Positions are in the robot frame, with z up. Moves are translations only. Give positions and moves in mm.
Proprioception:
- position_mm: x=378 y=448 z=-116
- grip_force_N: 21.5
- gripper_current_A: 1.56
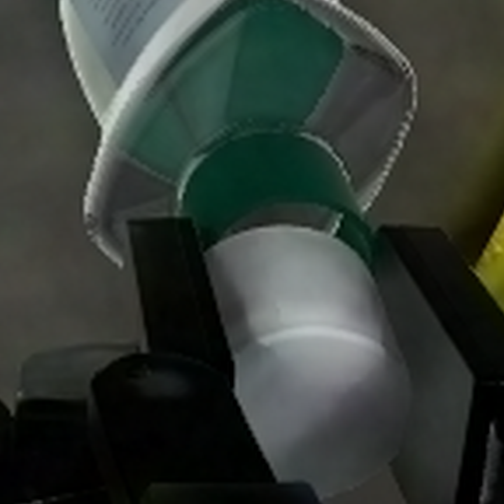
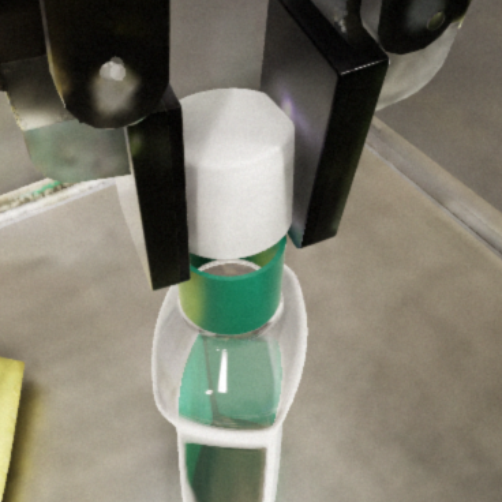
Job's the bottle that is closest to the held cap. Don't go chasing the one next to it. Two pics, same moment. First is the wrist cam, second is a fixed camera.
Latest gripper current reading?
1.56 A
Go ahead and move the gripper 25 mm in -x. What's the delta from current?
x=-25 y=0 z=0
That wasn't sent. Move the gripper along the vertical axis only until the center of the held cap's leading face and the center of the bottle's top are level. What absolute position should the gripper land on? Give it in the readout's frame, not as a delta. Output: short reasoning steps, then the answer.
Now at x=378 y=448 z=-116
Move by x=0 y=0 z=-1
x: 378 + 0 = 378
y: 448 + 0 = 448
z: -116 - 1 = -117
So: x=378 y=448 z=-117
